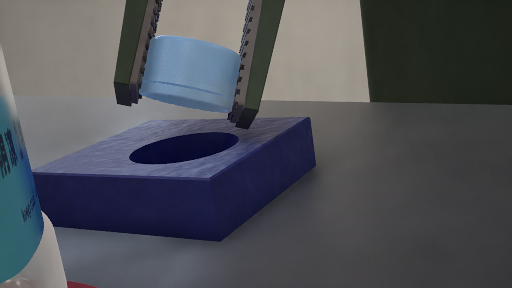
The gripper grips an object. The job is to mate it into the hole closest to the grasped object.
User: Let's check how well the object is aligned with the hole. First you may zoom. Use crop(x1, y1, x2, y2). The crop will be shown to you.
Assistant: crop(70, 0, 310, 240)
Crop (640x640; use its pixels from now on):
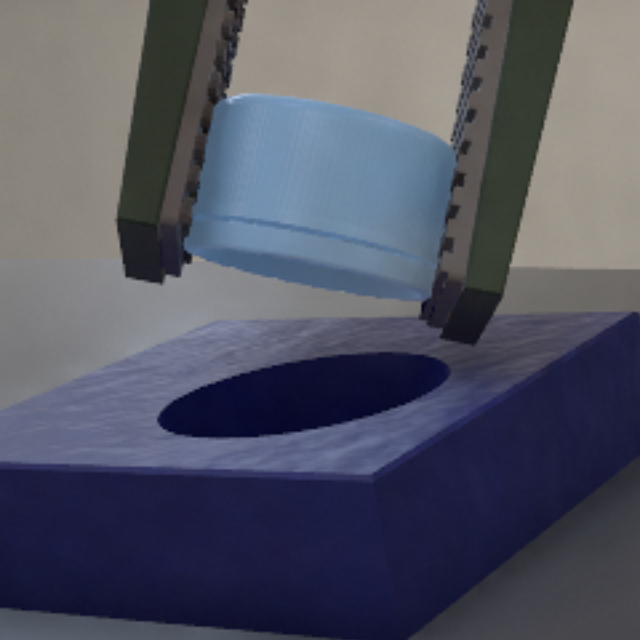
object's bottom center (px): (308, 274)
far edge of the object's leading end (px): (298, 284)
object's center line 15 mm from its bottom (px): (331, 157)
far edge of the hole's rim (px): (300, 360)
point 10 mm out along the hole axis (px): (291, 315)
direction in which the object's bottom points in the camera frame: [-0.19, 0.98, -0.05]
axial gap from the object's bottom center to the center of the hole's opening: 14.6 mm
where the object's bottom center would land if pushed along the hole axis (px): (328, 387)
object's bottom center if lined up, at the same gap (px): (284, 279)
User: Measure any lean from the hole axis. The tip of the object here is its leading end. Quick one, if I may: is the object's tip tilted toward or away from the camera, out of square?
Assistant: Toward
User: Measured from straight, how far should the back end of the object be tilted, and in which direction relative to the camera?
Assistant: 16°, toward the camera
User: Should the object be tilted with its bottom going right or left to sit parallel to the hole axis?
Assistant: right
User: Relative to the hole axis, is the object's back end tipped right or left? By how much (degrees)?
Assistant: right, 21°
